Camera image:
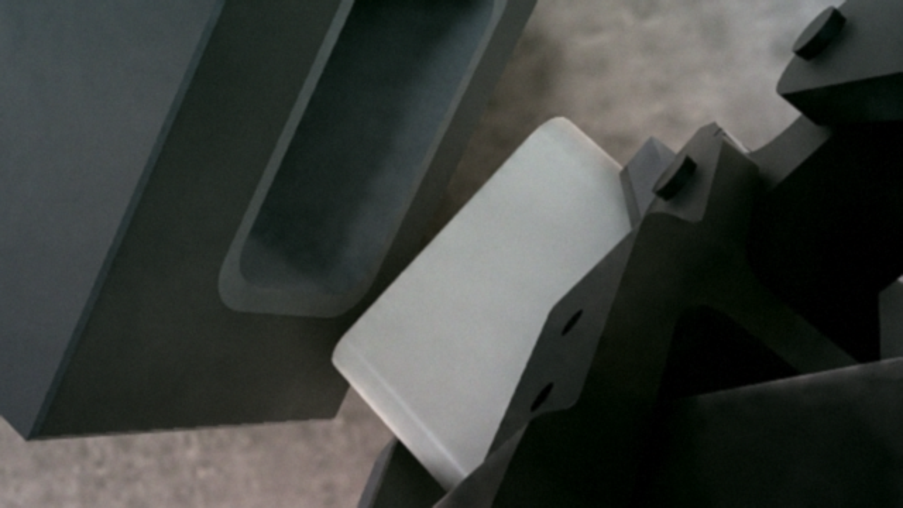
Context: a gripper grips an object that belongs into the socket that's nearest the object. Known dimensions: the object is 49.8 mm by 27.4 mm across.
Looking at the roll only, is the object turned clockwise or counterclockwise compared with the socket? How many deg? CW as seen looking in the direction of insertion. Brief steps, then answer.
Across its leading end, its midline runs from (354, 367) to (575, 131)
Matched to the socket, that would run from (368, 367) to (567, 125)
So it's rolled about 11° clockwise
Final answer: 11° clockwise
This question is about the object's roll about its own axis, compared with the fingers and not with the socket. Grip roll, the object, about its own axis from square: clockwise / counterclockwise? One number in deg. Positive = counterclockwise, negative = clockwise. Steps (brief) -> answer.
Across its leading end, its midline runs from (354, 367) to (575, 131)
Square in the fingers, that would run from (369, 366) to (566, 124)
So it's rolled about 12° clockwise
Final answer: -12
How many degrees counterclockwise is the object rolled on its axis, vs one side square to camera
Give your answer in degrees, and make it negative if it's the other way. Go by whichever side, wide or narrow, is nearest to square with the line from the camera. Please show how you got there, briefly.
Across its leading end, its midline runs from (354, 367) to (575, 131)
Square to the camera, that would run from (349, 365) to (577, 136)
So it's rolled about 5° counterclockwise
Final answer: 5
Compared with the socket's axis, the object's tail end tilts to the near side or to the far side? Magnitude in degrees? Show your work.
If it were straight, the object would be seen about 61° from end-on
It's seen about 71° from end-on
Its tail end leans 71 - 61 = 10° to the far side, so its leading end points to the near side
Final answer: 10° to the far side
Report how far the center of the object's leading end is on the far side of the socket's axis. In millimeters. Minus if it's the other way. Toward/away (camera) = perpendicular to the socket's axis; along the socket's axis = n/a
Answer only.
24.4
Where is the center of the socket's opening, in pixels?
(373, 127)
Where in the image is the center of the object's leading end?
(463, 251)
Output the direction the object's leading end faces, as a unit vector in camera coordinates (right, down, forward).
[-0.66, -0.67, 0.34]
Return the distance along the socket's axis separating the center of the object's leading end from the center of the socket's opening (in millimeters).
8.4
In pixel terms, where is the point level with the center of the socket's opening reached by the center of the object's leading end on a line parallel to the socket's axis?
(424, 227)
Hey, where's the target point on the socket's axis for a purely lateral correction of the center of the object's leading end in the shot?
(417, 152)
